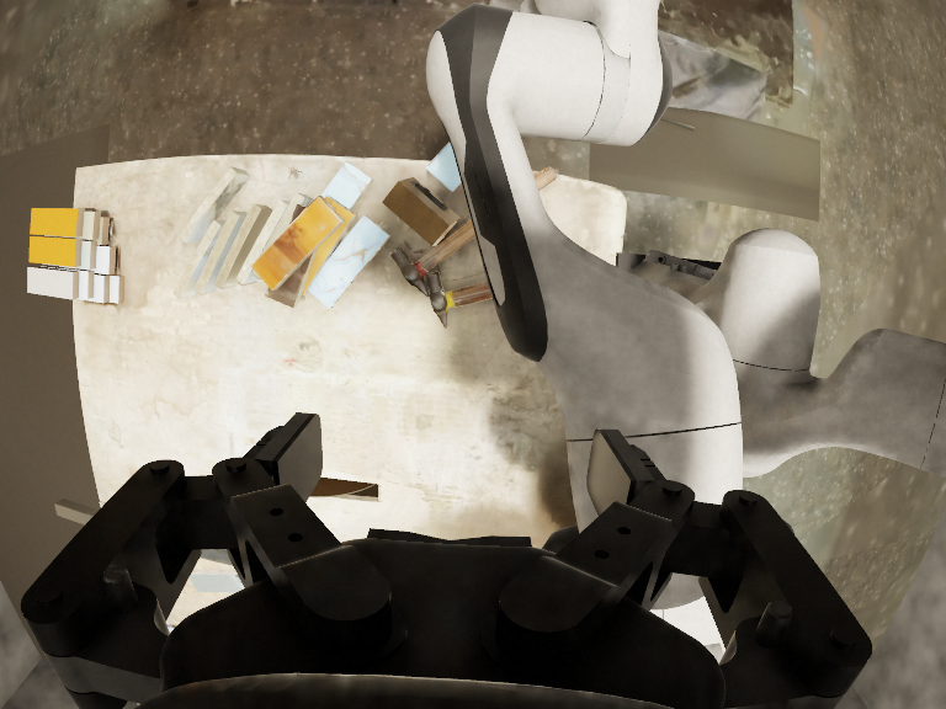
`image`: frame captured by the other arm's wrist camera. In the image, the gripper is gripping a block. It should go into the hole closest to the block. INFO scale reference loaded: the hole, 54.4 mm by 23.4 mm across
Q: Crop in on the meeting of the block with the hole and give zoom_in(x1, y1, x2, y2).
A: zoom_in(350, 120, 480, 250)
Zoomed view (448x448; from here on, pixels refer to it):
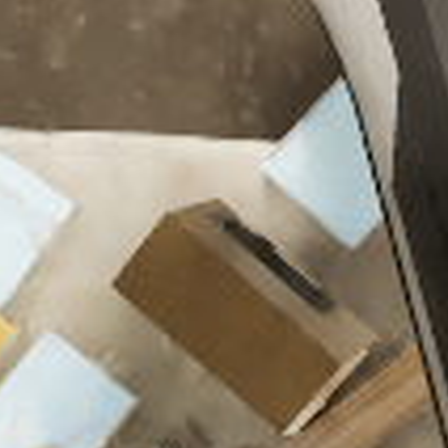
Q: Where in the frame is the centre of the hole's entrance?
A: (272, 260)
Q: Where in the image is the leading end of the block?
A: (309, 205)
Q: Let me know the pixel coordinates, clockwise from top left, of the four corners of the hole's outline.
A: (215, 221), (233, 216), (328, 298), (313, 307)
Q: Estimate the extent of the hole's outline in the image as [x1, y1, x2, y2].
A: [215, 216, 328, 307]
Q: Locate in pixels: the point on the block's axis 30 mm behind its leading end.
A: (359, 152)
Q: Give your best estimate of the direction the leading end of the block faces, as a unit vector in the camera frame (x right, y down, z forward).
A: [-0.67, 0.59, 0.45]
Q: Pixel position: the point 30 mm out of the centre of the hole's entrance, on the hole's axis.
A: (317, 207)
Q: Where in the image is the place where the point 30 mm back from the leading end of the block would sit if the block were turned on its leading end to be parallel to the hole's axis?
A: (356, 149)
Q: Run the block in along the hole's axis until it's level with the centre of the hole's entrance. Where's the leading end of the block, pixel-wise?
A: (260, 264)
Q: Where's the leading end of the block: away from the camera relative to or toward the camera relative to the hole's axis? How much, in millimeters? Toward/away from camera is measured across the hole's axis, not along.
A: Can't tell exactly from this view: probably between 33 mm toward and 7 mm toward. A closer look or another angle would help.
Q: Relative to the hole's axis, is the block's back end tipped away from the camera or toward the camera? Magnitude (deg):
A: toward, 1°
